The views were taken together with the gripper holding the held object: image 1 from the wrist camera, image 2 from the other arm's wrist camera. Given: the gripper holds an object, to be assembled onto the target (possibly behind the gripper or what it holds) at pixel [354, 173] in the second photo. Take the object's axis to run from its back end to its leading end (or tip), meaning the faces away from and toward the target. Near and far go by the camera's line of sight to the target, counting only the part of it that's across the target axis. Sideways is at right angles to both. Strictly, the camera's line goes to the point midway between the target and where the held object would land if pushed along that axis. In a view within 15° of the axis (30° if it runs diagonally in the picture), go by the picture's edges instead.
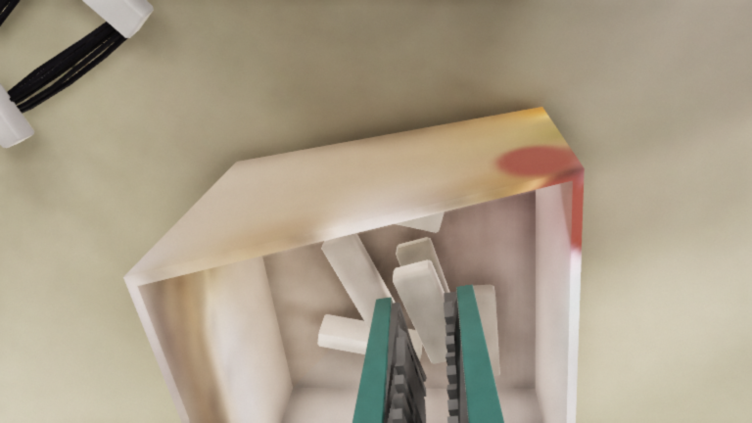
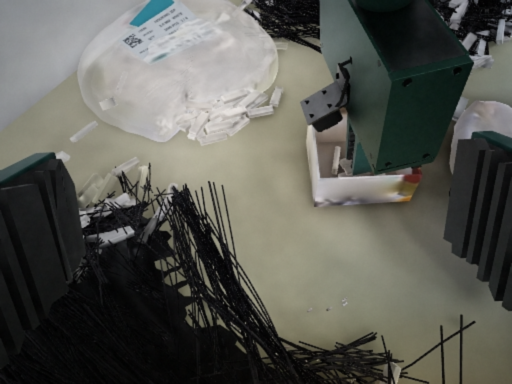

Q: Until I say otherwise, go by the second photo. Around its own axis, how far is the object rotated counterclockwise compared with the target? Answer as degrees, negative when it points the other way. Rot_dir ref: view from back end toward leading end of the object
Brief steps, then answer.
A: Across its leading end, its midline runs from (345, 172) to (374, 162)
Matched to the target, that would run from (345, 172) to (374, 163)
So it's rolled about 1° counterclockwise
Answer: +1

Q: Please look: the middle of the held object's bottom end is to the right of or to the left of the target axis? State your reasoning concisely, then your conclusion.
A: Leading end at (359, 167), target at (354, 173)
Gap along the axis ≈ 11.2 mm
Pushed straight on, it lands at (358, 174)
Its miss has a component of 3.6 px right
Scale that way ≈ 0.97 px/mm
Offset = 3.6 / 0.97 = 3.7 mm
Answer: Right

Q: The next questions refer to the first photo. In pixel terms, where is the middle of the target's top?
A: (429, 294)

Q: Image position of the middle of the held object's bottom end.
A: (431, 307)

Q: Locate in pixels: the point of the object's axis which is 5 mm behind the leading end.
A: (431, 319)

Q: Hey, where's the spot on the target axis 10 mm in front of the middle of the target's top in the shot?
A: (428, 315)

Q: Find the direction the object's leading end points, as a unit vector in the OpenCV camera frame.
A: [0.09, -0.52, 0.85]

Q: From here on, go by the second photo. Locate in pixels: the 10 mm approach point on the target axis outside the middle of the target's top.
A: (356, 167)

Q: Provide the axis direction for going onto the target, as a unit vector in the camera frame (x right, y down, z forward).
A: [0.05, 0.57, 0.82]

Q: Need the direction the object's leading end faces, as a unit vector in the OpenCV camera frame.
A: [0.13, 0.55, 0.82]

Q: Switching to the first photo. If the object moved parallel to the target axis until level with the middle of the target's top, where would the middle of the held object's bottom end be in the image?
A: (431, 283)

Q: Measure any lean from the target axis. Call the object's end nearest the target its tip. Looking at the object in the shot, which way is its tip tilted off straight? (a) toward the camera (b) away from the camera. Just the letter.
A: a

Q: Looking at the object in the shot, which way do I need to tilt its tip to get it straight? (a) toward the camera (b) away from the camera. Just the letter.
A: b
